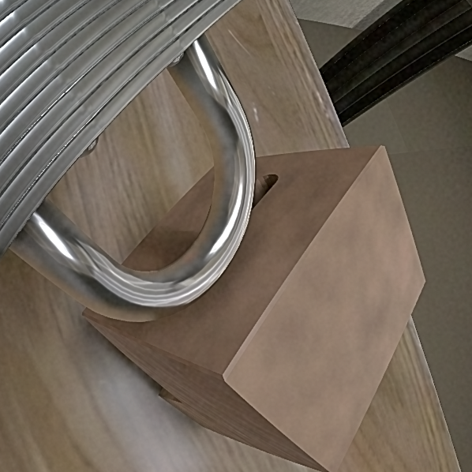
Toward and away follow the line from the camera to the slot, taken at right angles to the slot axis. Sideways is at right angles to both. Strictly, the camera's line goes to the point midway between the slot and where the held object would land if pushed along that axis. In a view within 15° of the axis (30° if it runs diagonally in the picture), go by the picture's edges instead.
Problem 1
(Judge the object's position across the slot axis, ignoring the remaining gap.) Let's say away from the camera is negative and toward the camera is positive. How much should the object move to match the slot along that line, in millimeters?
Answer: -15.3 mm
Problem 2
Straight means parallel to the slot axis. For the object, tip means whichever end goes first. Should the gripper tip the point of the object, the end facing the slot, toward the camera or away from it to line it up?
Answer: Toward the camera
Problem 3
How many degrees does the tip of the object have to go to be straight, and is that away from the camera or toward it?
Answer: 13°, toward the camera
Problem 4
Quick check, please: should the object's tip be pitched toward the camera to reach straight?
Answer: Yes
